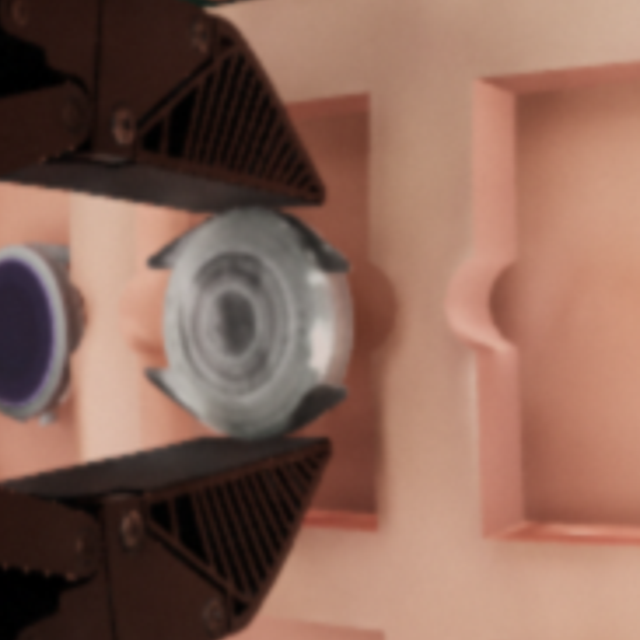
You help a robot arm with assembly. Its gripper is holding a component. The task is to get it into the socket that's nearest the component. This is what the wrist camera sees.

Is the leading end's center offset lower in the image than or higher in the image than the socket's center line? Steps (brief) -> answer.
Leading end at (267, 323), socket at (245, 315)
Gap along the axis ≈ 3.0 mm
Pushed straight in, it lands at (277, 323)
Its miss has a component of 8.1 px down in the image
Scale that way ≈ 5.32 px/mm
Offset = 8.1 / 5.32 = 1.5 mm
=> Lower
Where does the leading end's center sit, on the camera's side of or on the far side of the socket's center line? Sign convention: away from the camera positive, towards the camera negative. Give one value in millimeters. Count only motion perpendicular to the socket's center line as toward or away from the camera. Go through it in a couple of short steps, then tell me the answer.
Leading end at (267, 323), socket at (245, 315)
Gap along the axis ≈ 3.0 mm
Pushed straight in, it lands at (277, 323)
Its miss has a component of 31.9 px towards the camera
Scale that way ≈ 4.0 px/mm
Offset = 31.9 / 4.0 = 8.0 mm
=> -8.0
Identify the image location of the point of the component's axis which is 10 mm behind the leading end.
(232, 324)
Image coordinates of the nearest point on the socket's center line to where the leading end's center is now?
(235, 316)
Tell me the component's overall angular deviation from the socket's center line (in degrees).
1°
